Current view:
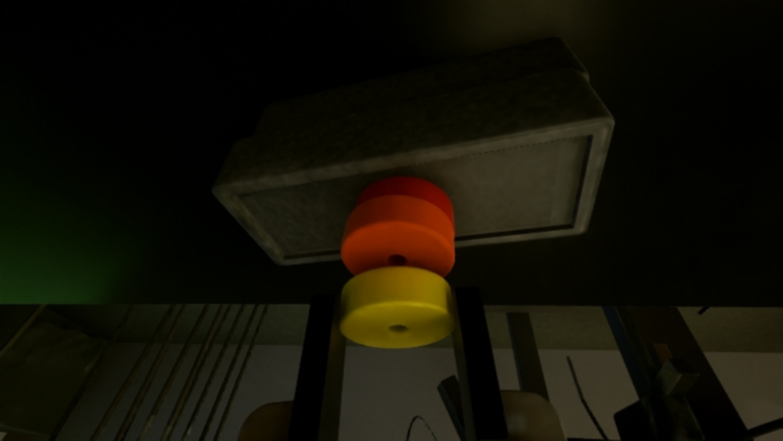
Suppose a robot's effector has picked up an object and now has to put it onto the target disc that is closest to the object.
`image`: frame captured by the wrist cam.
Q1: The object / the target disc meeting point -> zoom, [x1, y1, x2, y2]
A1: [300, 160, 490, 350]
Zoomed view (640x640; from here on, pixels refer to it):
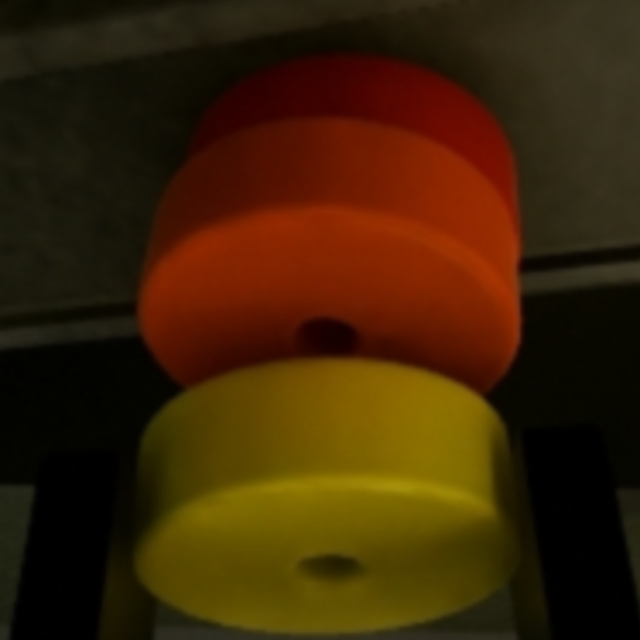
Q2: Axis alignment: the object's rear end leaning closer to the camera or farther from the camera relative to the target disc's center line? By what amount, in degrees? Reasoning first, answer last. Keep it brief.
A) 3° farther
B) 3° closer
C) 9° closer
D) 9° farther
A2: If it were straight, the object would be seen about 60° from end-on
It's seen about 63° from end-on
Its rear end leans 63 - 60 = 3° farther from the camera, so its leading end points closer to the camera
So: A
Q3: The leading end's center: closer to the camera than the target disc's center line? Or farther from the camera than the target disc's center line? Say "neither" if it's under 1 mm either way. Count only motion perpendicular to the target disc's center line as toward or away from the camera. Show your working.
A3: Leading end at (323, 449), target disc at (327, 342)
Gap along the axis ≈ 4.2 mm
Pushed straight on, it lands at (326, 410)
Its miss has a component of 67.3 px farther from the camera
Scale that way ≈ 6.07 px/mm
Offset = 67.3 / 6.07 = 11.1 mm
So: farther
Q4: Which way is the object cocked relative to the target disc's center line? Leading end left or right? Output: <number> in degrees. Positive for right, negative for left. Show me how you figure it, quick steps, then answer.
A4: Leading end at (323, 449)
10 mm back along its center line: (327, 554)
If it were straight, that would be at (317, 552)
The difference has a component of 9.6 px right
At about 11.49 px/mm, that's 9.6 / 11.49 = 0.8 mm
Its rear end leans asin(0.8 / 10) = 5° that way, so its leading end points left
So: -5
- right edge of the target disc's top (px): (520, 355)
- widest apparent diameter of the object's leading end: 366 px
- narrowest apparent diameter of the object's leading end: 174 px
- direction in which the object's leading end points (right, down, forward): [-0.02, -0.77, 0.64]
